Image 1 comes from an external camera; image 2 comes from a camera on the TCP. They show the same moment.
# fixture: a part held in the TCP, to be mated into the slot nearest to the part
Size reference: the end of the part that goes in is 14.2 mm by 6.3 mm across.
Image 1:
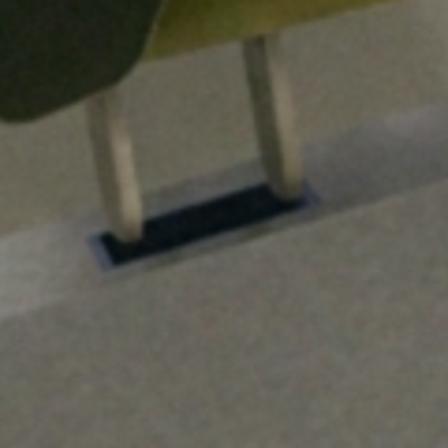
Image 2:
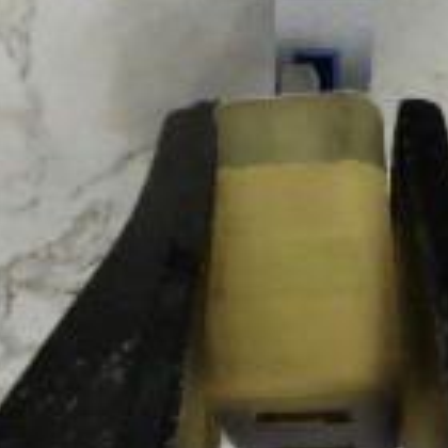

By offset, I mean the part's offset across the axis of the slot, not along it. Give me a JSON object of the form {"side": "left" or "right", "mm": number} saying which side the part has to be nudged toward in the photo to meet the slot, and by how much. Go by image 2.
{"side": "right", "mm": 2}

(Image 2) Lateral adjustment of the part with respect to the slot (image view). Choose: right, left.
Right

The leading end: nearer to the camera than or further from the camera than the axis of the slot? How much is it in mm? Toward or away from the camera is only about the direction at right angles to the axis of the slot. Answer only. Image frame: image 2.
0 mm

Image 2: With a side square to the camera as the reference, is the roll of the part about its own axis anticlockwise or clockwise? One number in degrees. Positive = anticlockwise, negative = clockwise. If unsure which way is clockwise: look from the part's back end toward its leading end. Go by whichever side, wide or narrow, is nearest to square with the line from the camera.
5.8

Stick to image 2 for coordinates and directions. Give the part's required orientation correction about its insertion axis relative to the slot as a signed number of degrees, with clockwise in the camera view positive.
6.8°

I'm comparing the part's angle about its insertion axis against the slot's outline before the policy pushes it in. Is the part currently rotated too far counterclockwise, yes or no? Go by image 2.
Yes.

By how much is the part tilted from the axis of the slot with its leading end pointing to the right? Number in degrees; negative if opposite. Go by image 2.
-0.3

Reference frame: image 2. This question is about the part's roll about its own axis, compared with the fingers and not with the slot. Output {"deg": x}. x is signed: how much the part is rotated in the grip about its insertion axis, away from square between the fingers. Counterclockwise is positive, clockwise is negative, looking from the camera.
{"deg": 6.1}

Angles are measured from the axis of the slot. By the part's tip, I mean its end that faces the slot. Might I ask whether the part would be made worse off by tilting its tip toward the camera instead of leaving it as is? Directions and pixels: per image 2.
Yes

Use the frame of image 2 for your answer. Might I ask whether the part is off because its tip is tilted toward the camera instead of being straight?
Yes
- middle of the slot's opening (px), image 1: x=203, y=220
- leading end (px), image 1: x=206, y=215
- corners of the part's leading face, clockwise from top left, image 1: x=106, y=228, x=283, y=182, x=306, y=201, x=127, y=248
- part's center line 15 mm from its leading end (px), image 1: x=174, y=25
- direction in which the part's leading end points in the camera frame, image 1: [0.13, 0.94, 0.33]
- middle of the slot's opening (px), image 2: x=315, y=84
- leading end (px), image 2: x=303, y=89
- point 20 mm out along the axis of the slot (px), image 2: x=316, y=172
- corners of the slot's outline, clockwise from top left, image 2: x=294, y=52, x=338, y=53, x=334, y=114, x=294, y=114
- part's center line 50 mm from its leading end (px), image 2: x=307, y=357
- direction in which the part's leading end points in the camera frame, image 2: [-0.03, -0.79, 0.61]
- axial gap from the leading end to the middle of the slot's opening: 1 mm
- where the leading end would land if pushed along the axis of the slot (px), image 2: x=303, y=85
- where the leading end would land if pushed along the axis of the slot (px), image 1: x=210, y=228

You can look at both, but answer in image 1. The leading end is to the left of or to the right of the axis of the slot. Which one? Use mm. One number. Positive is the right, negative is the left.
0
